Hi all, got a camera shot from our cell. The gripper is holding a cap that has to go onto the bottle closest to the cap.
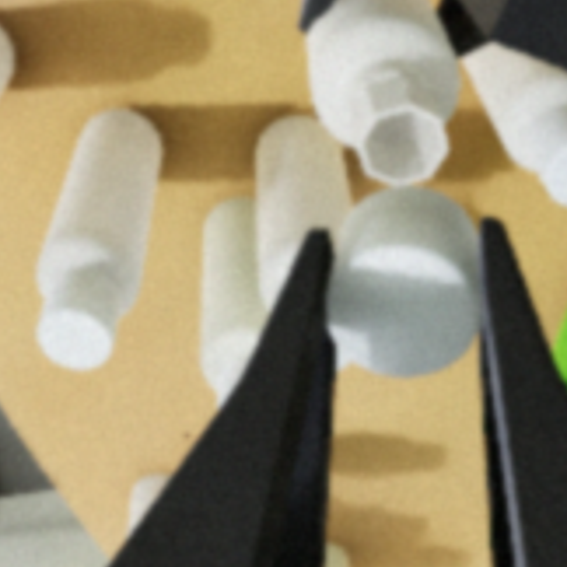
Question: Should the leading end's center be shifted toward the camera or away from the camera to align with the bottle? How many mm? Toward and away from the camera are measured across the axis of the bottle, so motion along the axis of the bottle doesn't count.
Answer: 0 mm
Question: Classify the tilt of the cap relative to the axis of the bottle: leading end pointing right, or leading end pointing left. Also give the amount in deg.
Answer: 8° right
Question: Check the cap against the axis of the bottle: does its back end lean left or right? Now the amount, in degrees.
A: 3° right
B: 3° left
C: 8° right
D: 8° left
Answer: D
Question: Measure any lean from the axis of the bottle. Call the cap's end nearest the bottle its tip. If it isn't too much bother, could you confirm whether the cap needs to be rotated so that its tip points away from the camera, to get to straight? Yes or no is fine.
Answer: No
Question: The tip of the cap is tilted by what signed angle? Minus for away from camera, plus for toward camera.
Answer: -10°
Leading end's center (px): (408, 249)
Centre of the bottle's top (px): (403, 146)
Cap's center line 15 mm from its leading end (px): (405, 291)
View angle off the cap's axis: 28°
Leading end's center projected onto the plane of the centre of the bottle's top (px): (384, 153)
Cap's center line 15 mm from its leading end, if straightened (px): (421, 301)
